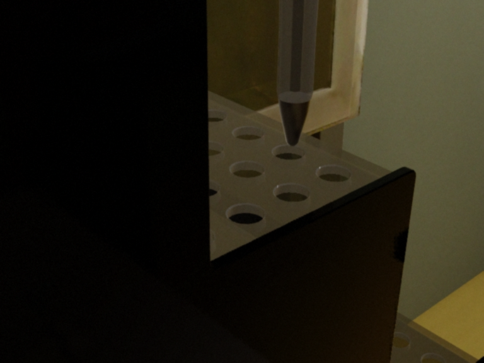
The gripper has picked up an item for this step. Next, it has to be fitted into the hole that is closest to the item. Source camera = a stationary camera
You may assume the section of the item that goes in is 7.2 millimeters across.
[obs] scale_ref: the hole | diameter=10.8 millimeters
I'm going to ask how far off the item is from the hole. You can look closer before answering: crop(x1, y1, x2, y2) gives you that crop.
crop(200, 30, 390, 220)
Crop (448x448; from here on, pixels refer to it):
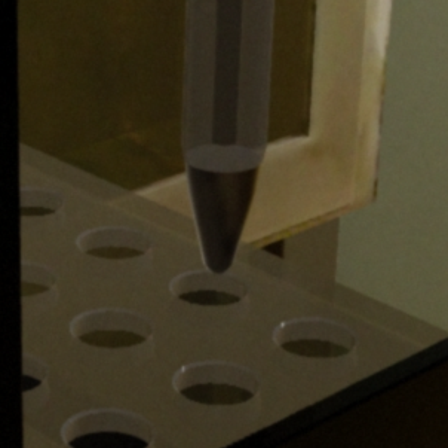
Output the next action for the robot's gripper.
It's lined up and straight, so guide it straight in.
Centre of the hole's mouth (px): [217, 382]
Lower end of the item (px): [217, 269]
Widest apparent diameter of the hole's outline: 84 px
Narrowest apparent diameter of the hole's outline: 42 px
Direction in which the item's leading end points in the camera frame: [-0.01, 0.89, 0.46]
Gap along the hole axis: 16.2 mm
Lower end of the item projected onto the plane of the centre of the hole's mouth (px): [214, 381]
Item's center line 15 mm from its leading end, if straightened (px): [221, 159]
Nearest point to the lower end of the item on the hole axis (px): [220, 271]
